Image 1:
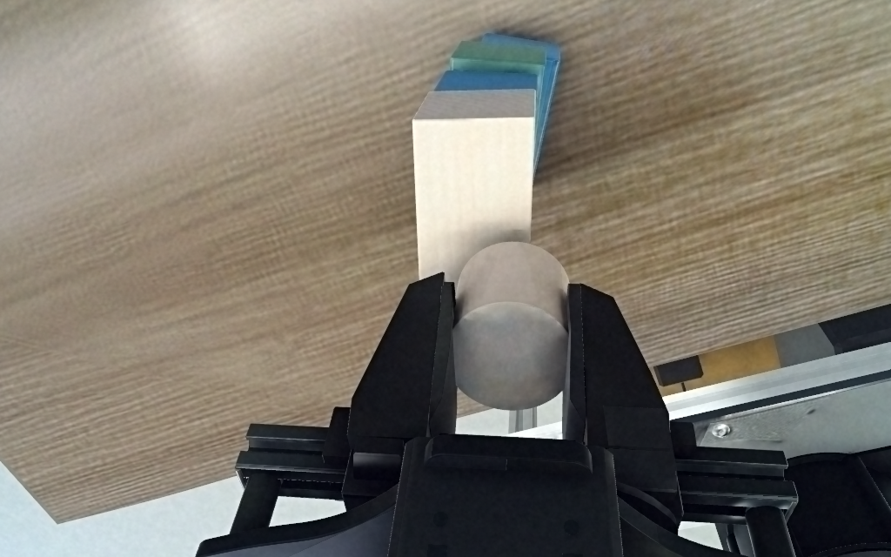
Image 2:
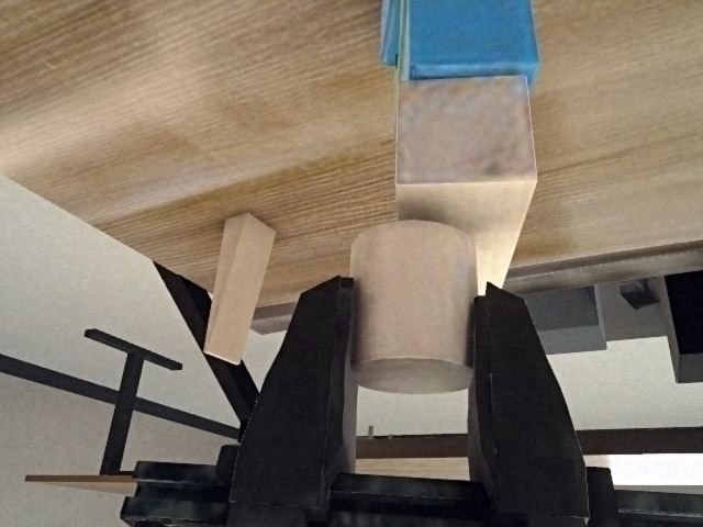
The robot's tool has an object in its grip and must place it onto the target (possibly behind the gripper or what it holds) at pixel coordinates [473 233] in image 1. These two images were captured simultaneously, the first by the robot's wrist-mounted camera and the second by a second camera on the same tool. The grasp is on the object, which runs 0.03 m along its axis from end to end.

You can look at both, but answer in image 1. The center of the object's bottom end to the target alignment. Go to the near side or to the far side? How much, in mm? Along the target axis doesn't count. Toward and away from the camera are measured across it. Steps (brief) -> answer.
Image 1: leading end at [513, 291], target at [473, 233]
Image 2: leading end at [412, 250], target at [456, 249]
Let g be the gap along the axis, d the offset away from image 1's camera, and s the offset to the right in image 1
s ≈ 11.9 mm
In image 1 it looks 12.7 mm out along the axis: 0.42 g + 0.9 d - 0.07 s = 12.7
In image 2 it looks -0.1 mm out along the axis: 0.89 g - 0.46 d - 0.07 s = -0.1
Solving: g = 6.9 mm, d = 11.8 mm
So: 11.8 mm to the near side
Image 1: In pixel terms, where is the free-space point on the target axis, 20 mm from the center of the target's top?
[466, 269]
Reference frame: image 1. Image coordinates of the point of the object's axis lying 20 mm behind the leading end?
[510, 334]
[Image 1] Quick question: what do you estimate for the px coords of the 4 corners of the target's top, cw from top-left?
[410, 116], [536, 117], [527, 334], [420, 330]
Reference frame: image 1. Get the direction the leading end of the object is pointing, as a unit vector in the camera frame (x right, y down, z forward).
[0.12, -0.47, 0.87]
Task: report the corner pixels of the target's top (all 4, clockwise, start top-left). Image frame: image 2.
[394, 183], [539, 182], [500, 297], [400, 295]
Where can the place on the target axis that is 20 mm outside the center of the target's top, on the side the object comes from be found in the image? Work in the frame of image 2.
[458, 324]
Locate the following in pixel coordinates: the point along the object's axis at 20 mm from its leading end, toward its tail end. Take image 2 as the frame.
[412, 332]
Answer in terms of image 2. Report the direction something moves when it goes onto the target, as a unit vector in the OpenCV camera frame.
[0.06, -0.90, 0.44]
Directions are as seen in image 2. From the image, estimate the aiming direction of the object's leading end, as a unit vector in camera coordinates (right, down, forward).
[0.05, -0.90, 0.44]
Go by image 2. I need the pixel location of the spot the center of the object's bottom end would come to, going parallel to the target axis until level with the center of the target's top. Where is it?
[413, 224]
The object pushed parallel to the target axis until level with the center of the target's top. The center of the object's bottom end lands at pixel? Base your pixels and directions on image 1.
[514, 278]
